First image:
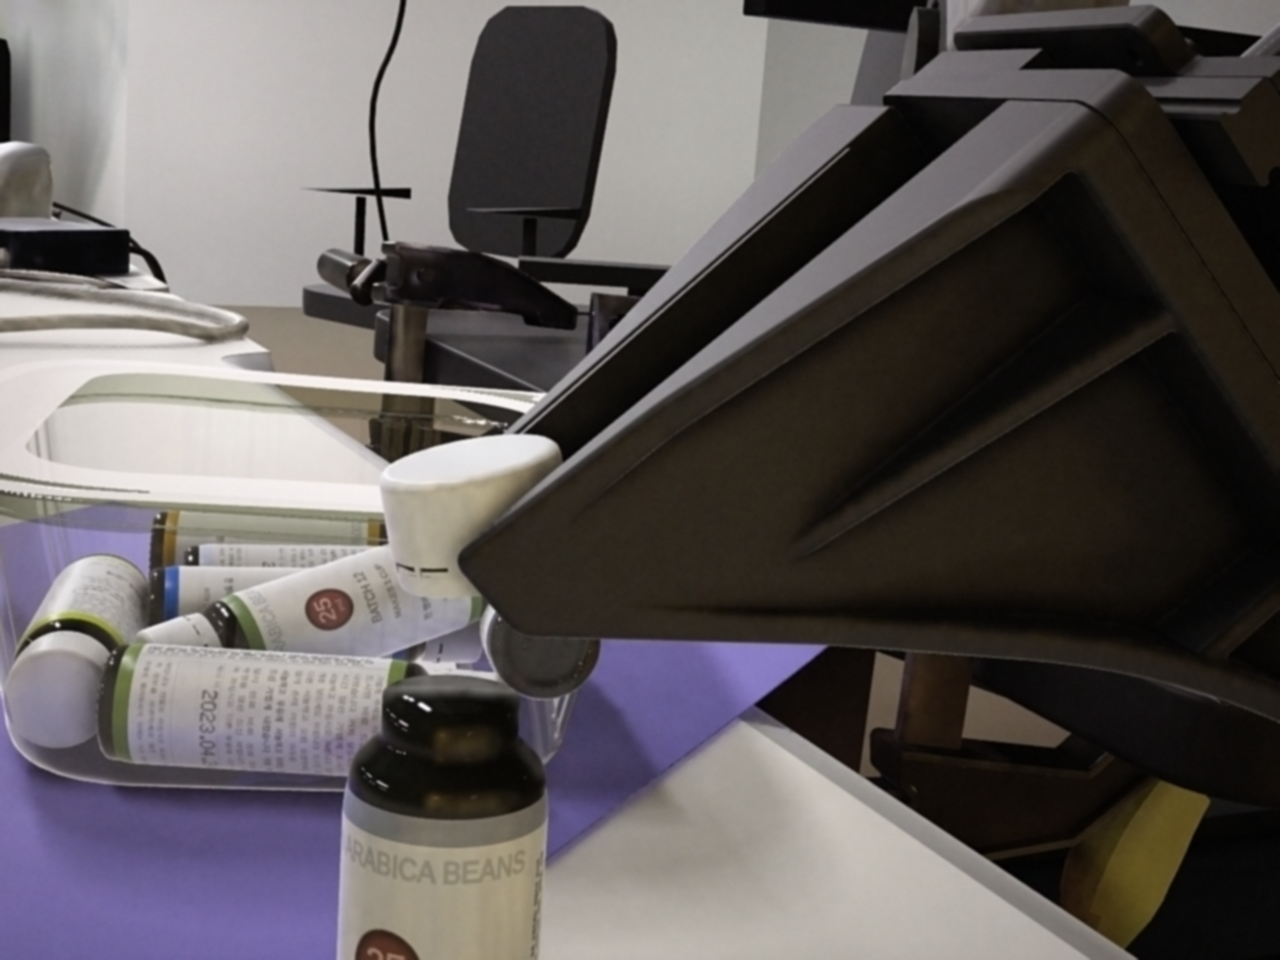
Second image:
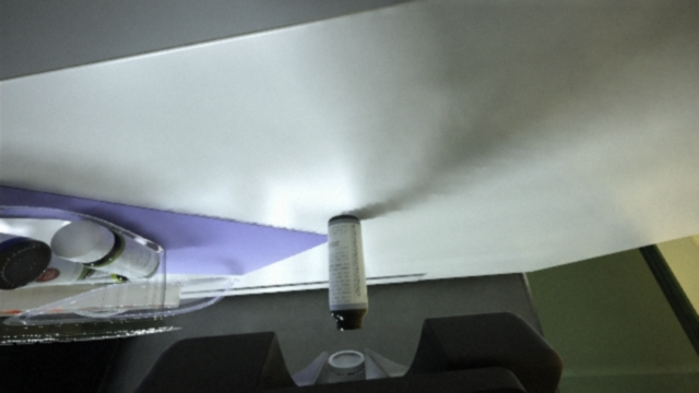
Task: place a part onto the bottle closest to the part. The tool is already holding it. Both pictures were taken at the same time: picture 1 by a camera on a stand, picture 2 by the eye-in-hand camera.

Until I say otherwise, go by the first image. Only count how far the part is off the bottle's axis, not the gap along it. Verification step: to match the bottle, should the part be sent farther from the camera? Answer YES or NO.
NO
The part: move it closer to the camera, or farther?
Closer
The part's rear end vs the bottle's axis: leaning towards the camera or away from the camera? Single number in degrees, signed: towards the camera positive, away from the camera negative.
3
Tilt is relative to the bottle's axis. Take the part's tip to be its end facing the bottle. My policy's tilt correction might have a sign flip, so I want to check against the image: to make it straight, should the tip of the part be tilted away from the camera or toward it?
The tip should be tilted toward the camera.
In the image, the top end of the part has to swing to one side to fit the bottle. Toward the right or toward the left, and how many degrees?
Toward the right, 13°
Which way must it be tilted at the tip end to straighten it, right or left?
left
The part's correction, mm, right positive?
-3 mm
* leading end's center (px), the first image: (488, 567)
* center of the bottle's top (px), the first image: (451, 695)
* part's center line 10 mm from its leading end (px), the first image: (473, 486)
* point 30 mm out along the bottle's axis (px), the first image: (465, 442)
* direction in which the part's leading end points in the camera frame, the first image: [0.15, 0.96, 0.25]
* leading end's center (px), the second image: (346, 358)
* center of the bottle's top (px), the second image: (350, 328)
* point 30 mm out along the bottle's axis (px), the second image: (353, 389)
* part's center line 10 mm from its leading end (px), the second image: (347, 378)
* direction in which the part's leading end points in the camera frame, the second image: [-0.06, -0.98, 0.19]
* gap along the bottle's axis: 15 mm
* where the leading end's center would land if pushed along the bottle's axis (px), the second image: (345, 329)
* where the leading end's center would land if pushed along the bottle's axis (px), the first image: (481, 686)
